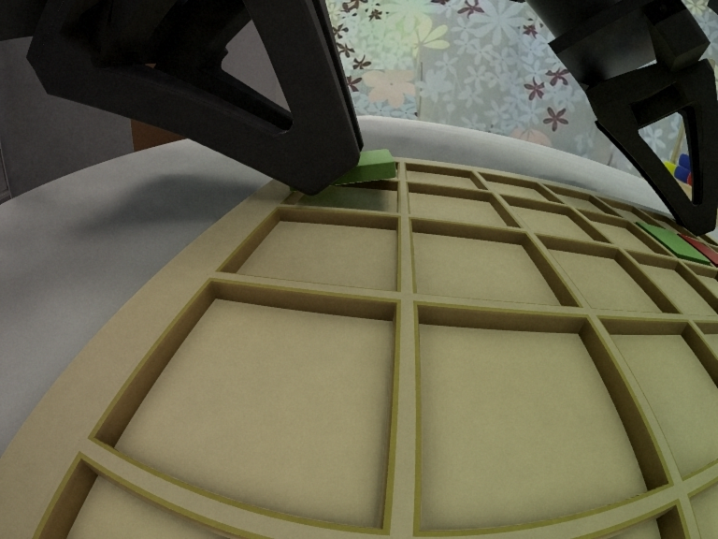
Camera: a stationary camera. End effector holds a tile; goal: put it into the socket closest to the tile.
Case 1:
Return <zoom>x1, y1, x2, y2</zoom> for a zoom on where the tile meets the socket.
<zoom>230, 80, 470, 320</zoom>
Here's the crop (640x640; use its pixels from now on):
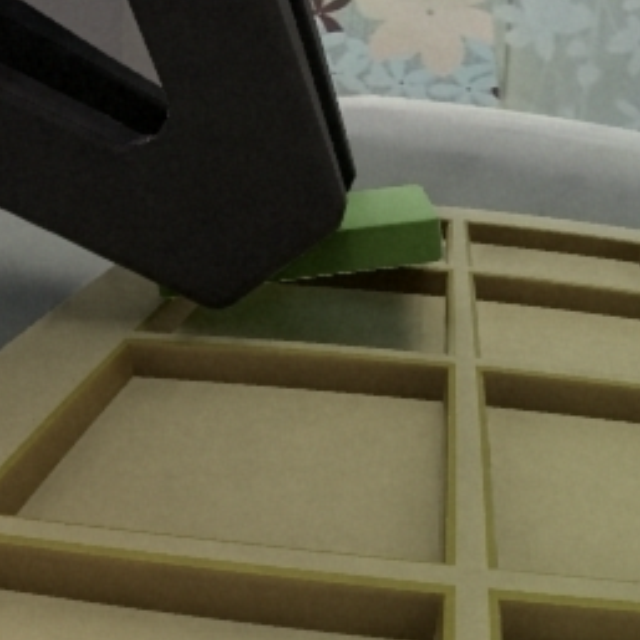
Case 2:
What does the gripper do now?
Tilt the tile's top 10° to the right and 3° nearer to the camera, pivoting on its lower end. Turn it 5° clockwise, as seen from its top. Move the tile 0.8 mm to the right and 3.3 mm nearer to the camera. Then slide it straight in.
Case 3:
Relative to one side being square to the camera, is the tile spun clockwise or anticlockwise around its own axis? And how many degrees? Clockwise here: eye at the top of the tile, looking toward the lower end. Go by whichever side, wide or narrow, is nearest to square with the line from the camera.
5° clockwise
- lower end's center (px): (307, 251)
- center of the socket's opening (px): (314, 293)
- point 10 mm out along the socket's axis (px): (318, 192)
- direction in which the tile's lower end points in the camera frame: [0.13, 0.87, 0.47]
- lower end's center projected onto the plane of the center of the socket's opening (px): (306, 283)
